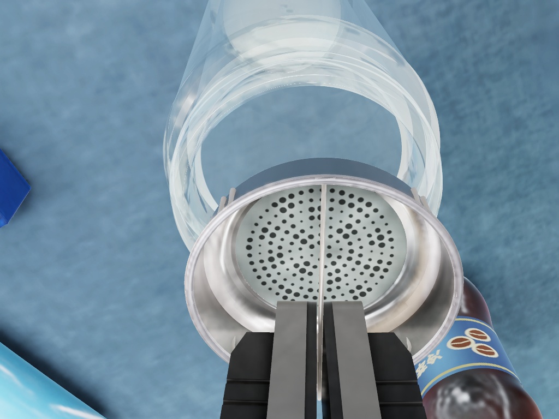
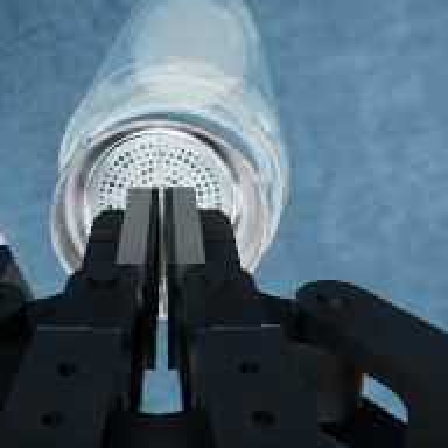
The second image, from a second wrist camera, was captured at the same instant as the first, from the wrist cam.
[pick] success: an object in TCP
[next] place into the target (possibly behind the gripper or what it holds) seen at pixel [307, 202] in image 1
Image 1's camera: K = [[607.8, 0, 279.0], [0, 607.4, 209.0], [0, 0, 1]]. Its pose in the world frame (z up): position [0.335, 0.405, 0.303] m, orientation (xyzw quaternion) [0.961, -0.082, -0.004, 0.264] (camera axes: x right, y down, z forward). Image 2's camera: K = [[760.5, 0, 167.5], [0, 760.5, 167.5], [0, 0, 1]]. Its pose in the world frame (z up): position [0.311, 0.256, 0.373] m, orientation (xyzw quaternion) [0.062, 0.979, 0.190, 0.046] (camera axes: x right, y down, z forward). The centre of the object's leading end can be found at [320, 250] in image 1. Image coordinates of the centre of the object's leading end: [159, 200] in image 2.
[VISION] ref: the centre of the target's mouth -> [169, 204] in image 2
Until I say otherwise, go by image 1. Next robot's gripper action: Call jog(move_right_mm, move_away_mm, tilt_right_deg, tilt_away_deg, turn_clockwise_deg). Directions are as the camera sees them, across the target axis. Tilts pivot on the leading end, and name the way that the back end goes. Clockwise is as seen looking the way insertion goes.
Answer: jog(-1.0, -6.1, 4, -1, 0)
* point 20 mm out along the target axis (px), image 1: [315, 256]
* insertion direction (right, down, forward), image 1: [-0.04, -0.51, 0.86]
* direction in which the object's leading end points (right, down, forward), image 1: [0.03, -0.53, 0.85]
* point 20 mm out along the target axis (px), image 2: [164, 239]
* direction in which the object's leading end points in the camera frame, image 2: [0.00, -0.35, 0.94]
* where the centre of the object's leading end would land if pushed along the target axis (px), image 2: [162, 184]
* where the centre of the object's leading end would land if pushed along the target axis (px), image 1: [316, 225]
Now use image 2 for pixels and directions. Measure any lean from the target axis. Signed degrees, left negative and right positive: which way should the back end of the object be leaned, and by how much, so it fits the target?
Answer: -3.3°
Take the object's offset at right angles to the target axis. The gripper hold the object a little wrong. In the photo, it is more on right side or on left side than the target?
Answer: Left side
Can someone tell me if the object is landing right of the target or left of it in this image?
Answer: It's landing left of it.
